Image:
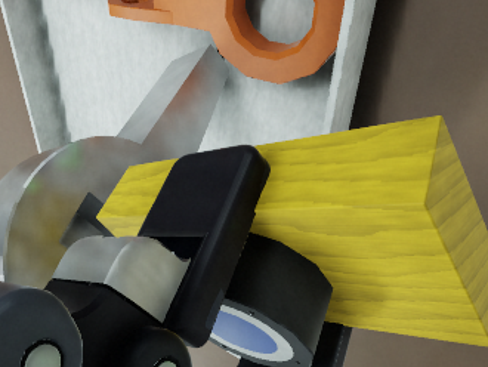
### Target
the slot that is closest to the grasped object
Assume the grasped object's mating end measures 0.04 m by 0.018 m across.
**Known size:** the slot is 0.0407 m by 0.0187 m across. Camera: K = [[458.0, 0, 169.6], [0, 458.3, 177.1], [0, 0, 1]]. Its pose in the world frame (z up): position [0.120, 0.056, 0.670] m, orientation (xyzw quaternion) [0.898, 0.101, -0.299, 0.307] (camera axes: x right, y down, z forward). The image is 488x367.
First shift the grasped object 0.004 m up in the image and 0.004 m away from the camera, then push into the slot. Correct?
Not yet. That move goes the wrong way. Roll the grasped object 3.3 degrees counterclockwise, as seen from its back end. Move the grasped object 0.004 m down in the image and 0.004 m away from the camera. Then slide it straight in.

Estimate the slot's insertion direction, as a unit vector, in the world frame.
[-0.84, -0.54, 0.00]

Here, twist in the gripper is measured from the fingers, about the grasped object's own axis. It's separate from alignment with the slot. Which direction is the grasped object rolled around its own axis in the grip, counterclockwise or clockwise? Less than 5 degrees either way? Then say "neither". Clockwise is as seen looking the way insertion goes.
neither

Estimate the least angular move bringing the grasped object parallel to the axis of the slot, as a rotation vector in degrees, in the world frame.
[0, -1, 2]

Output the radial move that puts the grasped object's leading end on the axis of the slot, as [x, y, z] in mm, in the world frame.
[3.1, -4.9, -0.7]

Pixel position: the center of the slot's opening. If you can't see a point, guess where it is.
x=119, y=251

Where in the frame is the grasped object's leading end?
x=157, y=236

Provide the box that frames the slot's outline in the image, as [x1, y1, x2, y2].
[58, 191, 170, 308]

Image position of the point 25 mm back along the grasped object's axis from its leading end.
x=226, y=237

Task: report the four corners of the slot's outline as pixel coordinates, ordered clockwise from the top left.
x=88, y=191, x=170, y=260, x=148, y=308, x=58, y=241

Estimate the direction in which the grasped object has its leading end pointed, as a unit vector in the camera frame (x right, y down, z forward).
[-0.70, 0.09, 0.71]

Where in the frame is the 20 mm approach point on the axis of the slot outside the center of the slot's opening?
x=160, y=252

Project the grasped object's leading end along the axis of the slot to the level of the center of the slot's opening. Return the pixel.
x=109, y=238

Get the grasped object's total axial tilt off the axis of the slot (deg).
2.4
